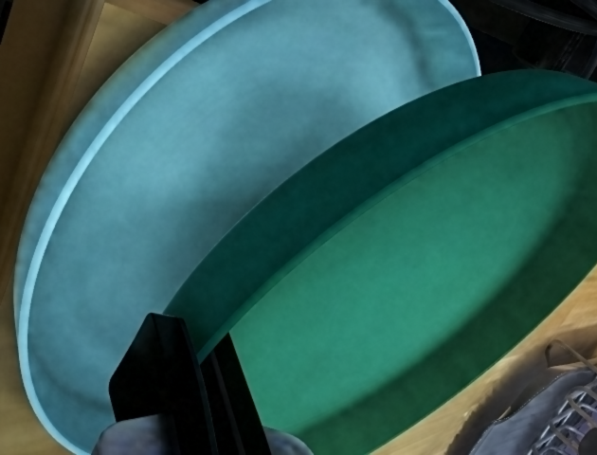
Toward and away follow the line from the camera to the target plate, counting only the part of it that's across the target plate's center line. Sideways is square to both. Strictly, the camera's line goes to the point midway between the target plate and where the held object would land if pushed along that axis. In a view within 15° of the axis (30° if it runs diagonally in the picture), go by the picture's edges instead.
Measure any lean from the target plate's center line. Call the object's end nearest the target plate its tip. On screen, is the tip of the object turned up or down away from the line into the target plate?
up
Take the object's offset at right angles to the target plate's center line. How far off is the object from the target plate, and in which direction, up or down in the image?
7.4 mm up
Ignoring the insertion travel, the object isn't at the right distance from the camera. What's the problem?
It's too far from the camera.
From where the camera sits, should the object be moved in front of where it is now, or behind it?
in front
